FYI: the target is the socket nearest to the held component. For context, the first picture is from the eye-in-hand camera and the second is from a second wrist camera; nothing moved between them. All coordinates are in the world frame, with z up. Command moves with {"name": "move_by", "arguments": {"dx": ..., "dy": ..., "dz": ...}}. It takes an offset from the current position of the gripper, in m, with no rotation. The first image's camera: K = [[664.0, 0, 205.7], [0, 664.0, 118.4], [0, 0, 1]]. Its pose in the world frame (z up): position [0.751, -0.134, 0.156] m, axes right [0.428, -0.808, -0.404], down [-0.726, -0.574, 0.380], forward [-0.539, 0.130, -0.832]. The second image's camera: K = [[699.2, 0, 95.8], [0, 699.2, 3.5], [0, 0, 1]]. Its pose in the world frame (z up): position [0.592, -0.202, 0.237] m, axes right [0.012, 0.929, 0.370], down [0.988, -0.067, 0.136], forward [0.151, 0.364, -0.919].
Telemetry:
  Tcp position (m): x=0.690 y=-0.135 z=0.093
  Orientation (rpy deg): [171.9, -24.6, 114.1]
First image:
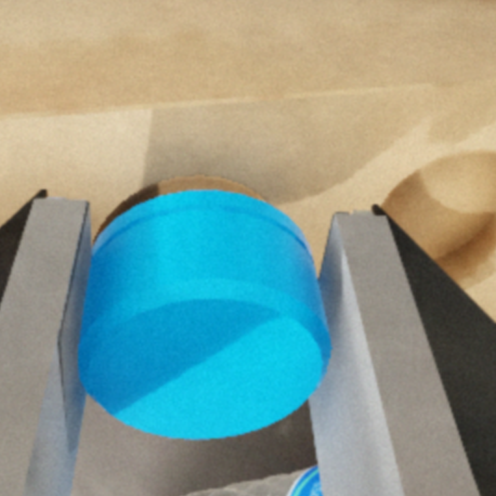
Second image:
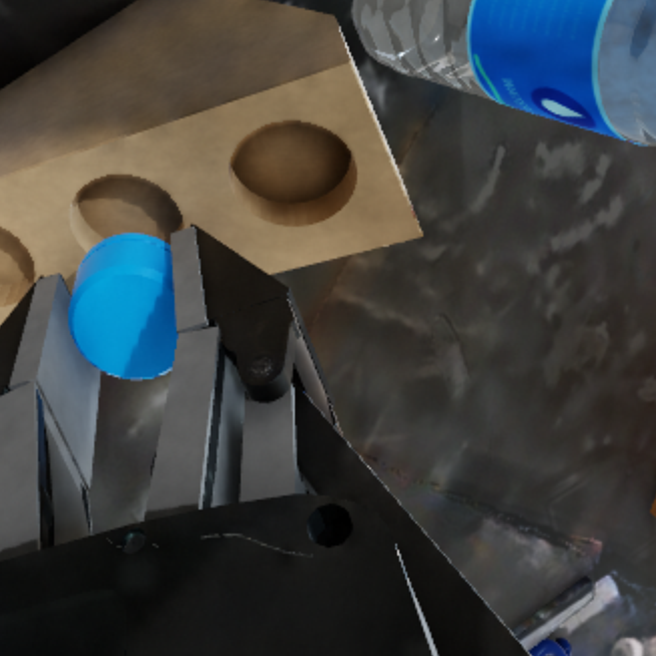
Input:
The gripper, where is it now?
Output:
x=0.690 y=-0.135 z=0.093

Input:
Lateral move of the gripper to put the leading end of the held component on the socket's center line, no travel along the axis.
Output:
{"name": "move_by", "arguments": {"dx": -0.008, "dy": -0.004, "dz": -0.001}}

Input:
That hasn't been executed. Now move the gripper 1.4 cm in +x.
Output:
{"name": "move_by", "arguments": {"dx": 0.014, "dy": 0.000, "dz": 0.000}}
